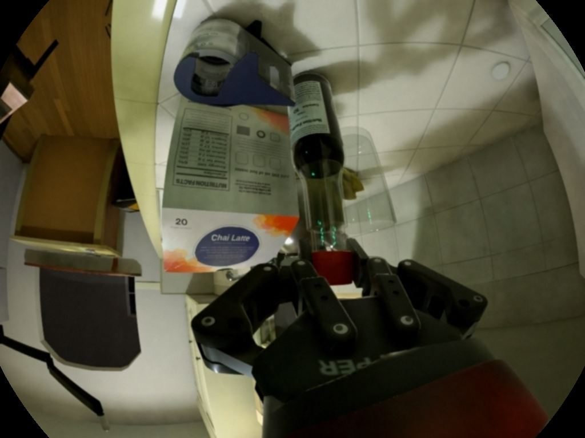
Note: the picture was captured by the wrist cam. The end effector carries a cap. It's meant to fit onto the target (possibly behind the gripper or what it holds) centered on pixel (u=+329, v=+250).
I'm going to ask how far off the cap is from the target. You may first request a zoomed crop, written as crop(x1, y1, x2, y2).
crop(270, 210, 370, 310)
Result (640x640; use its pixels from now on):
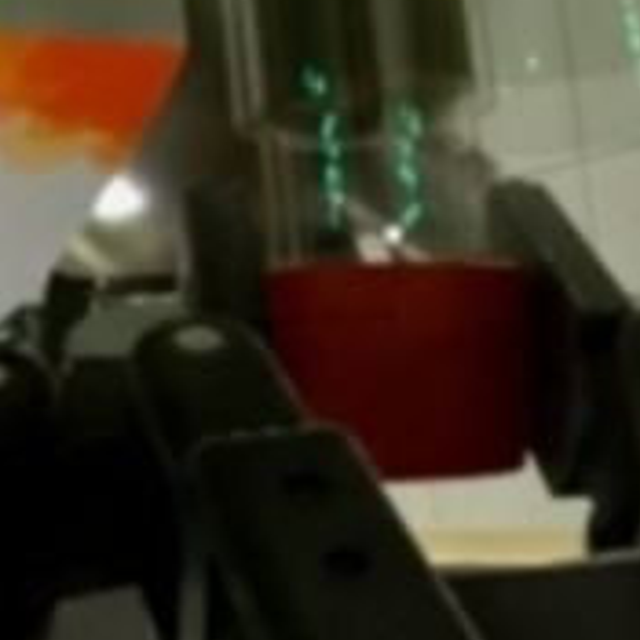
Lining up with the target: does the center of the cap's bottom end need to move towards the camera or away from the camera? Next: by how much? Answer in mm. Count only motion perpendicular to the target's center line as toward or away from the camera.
Hard to tell from this view: somewhere between 7.0 mm towards and 13.0 mm away. I'd look again from closer, or from another side.
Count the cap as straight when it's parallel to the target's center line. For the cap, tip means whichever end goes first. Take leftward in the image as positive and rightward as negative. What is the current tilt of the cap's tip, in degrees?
-4°
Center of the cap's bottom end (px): [381, 273]
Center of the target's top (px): [380, 259]
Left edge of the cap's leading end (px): [239, 278]
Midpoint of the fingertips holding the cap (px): [360, 259]
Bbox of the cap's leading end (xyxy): [239, 259, 523, 285]
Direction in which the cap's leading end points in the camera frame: [0.00, -0.97, 0.23]
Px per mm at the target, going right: 8.5
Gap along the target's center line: 2.6 mm
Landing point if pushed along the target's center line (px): [379, 251]
